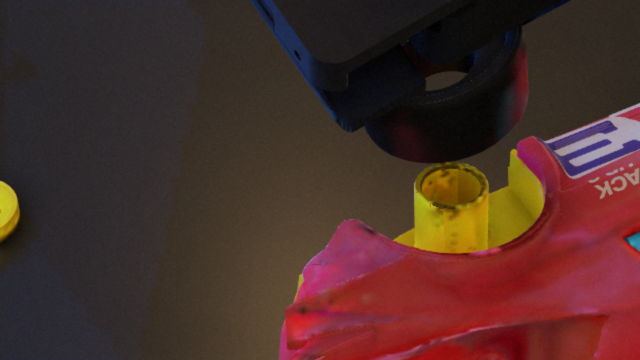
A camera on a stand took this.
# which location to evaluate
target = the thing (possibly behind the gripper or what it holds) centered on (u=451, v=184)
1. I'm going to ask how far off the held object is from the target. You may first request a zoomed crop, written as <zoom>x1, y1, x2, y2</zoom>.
<zoom>300, 0, 560, 260</zoom>
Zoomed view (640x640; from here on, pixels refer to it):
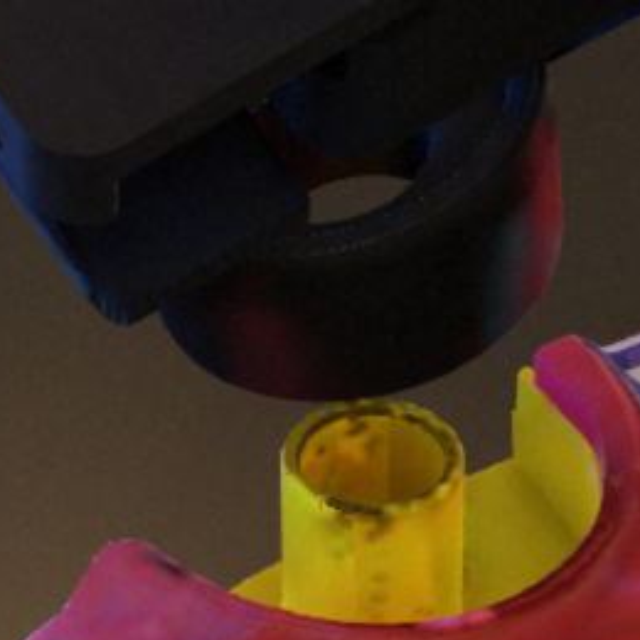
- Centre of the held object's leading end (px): (357, 249)
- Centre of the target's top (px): (372, 454)
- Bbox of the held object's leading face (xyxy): [153, 103, 563, 405]
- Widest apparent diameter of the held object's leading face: 416 px
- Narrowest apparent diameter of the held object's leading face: 290 px
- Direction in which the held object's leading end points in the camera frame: [0.23, 0.66, 0.72]
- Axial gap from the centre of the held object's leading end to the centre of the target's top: 26 mm
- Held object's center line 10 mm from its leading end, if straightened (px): (357, 174)
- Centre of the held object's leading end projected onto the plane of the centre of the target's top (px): (357, 438)
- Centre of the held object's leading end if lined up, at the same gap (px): (372, 266)

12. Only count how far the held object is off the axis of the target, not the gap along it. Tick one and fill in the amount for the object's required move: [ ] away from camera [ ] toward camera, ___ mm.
Toward camera, 3 mm

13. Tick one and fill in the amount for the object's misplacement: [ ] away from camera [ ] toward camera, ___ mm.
Away from camera, 3 mm

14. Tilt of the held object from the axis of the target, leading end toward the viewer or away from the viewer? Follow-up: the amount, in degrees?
Away, 7.6 degrees

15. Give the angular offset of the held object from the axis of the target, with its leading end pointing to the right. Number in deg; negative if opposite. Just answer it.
10.4

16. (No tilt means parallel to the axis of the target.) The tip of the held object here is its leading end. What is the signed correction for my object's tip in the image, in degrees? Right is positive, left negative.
-10.4°
